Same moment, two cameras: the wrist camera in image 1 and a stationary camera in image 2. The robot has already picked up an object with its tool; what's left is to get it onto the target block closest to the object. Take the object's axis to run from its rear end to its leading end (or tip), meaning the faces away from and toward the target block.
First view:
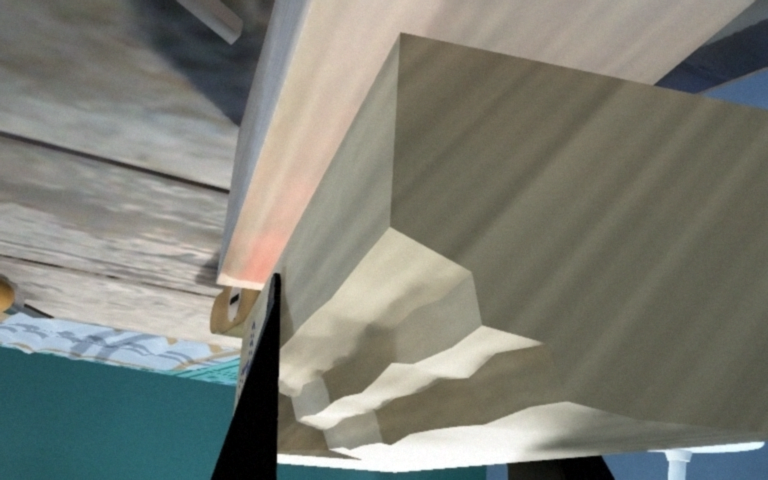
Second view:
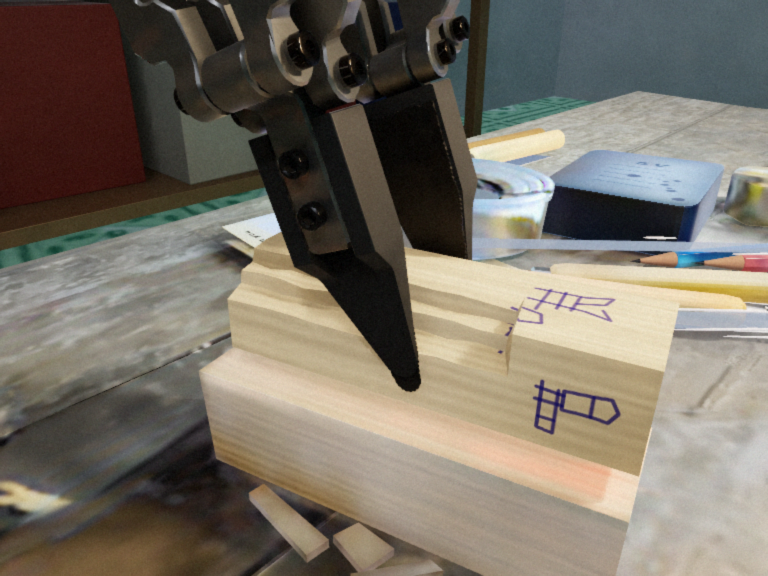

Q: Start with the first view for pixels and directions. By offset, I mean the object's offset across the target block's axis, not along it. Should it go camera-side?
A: Yes.

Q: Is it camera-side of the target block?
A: No.

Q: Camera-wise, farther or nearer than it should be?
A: Farther

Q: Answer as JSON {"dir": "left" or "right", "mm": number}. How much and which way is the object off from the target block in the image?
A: {"dir": "right", "mm": 4}
